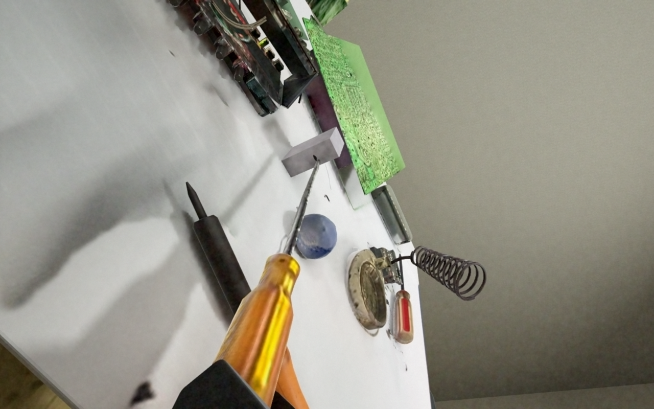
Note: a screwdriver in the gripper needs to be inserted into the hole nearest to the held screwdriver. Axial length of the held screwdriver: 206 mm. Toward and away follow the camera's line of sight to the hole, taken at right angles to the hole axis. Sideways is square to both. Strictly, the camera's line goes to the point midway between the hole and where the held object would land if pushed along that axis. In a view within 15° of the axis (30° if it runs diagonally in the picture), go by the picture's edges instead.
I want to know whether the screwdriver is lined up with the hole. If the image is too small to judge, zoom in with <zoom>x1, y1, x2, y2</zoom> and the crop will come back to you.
<zoom>270, 110, 370, 210</zoom>
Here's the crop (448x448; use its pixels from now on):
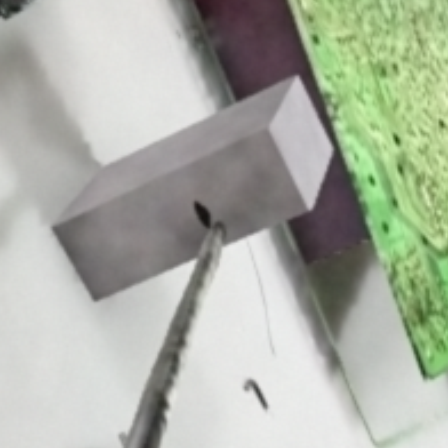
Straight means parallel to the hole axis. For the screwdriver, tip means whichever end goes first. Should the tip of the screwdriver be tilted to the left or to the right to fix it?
The tip should be tilted to the right.
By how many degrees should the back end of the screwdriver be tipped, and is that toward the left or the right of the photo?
3°, toward the left.
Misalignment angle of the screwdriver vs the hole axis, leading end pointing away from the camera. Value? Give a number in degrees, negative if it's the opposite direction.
-2
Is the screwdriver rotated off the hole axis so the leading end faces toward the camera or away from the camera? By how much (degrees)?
Toward, 2°
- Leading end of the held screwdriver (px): (222, 224)
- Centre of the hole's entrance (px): (203, 214)
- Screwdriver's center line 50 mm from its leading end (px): (175, 351)
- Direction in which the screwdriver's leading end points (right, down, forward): [0.13, -0.54, 0.83]
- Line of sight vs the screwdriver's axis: 25°
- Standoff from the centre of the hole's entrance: 0 mm
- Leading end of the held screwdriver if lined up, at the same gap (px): (202, 215)
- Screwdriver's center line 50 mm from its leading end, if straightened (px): (164, 333)
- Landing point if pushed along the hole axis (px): (222, 223)
